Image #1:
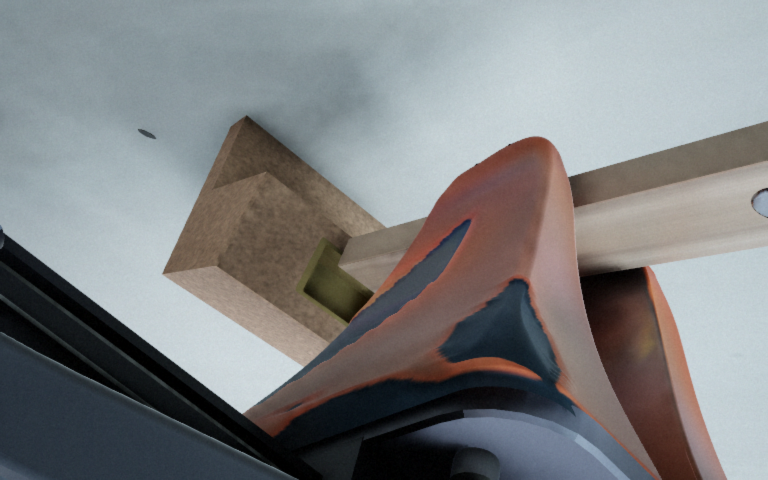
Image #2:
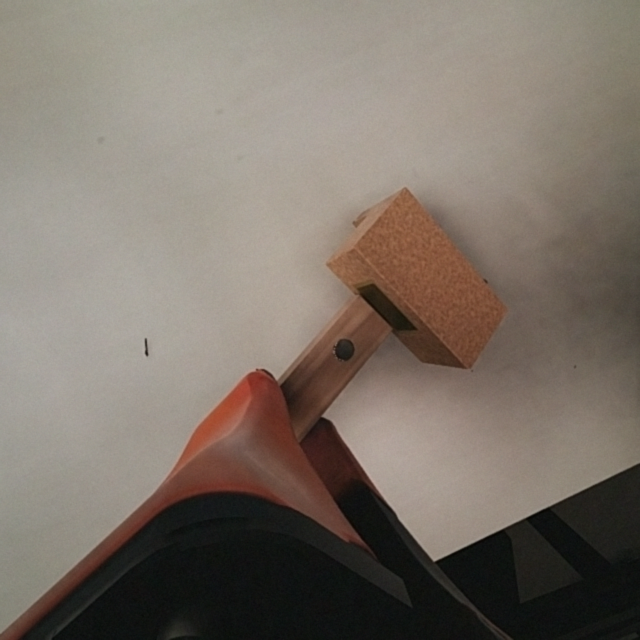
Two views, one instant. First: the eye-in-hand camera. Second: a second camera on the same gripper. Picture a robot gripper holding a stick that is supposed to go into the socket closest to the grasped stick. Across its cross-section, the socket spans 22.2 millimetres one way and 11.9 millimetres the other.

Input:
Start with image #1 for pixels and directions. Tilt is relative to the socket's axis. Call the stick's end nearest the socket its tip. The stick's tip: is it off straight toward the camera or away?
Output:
Toward, by 3°.
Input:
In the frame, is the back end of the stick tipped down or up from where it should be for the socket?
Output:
up
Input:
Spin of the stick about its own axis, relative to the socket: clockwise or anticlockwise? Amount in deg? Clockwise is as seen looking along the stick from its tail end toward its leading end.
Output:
0 degrees
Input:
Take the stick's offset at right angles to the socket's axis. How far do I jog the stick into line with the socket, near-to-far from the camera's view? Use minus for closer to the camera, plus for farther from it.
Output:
-4 mm
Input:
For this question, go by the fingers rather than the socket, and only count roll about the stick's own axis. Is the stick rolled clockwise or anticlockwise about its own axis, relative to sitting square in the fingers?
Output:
Anticlockwise
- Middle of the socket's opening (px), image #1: (351, 294)
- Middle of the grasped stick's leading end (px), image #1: (371, 273)
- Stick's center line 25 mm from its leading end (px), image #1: (449, 256)
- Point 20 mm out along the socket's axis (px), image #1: (408, 290)
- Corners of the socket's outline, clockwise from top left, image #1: (326, 244), (397, 297), (376, 343), (302, 290)
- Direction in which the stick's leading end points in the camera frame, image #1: [-0.63, 0.17, 0.76]
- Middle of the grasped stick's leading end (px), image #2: (372, 311)
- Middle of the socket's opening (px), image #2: (386, 308)
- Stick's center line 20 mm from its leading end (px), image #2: (336, 354)
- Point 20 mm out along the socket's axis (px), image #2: (351, 354)
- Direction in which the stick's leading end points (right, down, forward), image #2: [0.65, -0.74, 0.17]
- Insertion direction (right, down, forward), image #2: [0.62, -0.74, 0.25]
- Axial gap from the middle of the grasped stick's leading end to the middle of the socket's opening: 2 mm
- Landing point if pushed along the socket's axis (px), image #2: (375, 307)
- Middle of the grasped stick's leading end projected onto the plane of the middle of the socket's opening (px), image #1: (366, 274)
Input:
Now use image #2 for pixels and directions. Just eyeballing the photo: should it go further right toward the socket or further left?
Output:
It should go further right.
